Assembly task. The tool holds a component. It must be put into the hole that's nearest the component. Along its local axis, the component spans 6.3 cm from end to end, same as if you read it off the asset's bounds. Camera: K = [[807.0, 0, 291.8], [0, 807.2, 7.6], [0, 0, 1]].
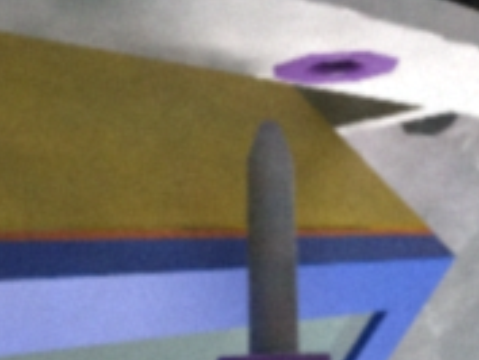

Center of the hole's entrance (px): (335, 68)
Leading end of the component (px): (269, 122)
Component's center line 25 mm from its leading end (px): (273, 325)
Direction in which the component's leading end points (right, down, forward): [-0.03, -0.91, 0.41]
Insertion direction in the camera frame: [-0.06, -0.95, 0.32]
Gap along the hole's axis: 7 mm
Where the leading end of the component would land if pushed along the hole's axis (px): (266, 68)
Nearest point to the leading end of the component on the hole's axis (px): (339, 121)

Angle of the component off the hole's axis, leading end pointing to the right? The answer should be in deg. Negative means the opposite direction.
1.4

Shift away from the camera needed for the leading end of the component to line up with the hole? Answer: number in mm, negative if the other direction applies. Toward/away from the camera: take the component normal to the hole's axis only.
3

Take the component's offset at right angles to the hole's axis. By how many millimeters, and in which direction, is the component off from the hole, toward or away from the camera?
3 mm toward the camera
